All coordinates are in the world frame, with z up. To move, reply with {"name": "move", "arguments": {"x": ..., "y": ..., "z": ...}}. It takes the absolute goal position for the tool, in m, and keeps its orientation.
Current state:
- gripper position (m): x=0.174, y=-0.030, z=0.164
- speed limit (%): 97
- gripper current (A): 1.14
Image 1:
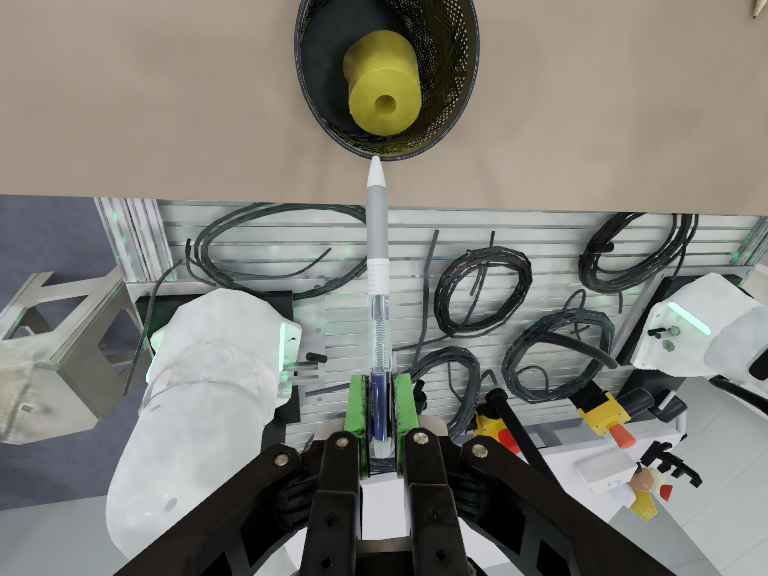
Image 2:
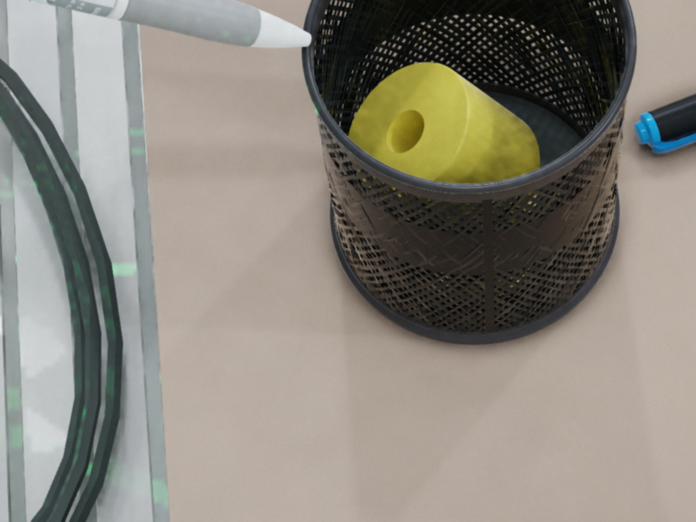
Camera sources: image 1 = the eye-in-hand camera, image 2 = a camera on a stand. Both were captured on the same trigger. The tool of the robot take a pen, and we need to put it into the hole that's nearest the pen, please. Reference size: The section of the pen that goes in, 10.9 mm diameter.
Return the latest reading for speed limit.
97%

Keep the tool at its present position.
{"name": "move", "arguments": {"x": 0.174, "y": -0.030, "z": 0.164}}
